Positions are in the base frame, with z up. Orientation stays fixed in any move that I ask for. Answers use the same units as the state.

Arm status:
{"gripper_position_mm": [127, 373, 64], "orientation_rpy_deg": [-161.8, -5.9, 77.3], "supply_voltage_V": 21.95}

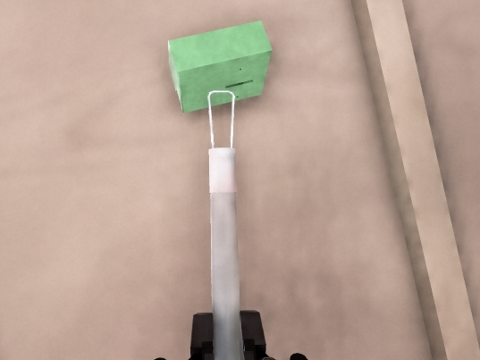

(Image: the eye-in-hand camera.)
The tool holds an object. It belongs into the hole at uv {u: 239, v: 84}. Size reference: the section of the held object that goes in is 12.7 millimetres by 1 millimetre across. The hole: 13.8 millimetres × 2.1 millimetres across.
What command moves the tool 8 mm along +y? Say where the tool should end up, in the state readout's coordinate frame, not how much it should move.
[127, 381, 64]
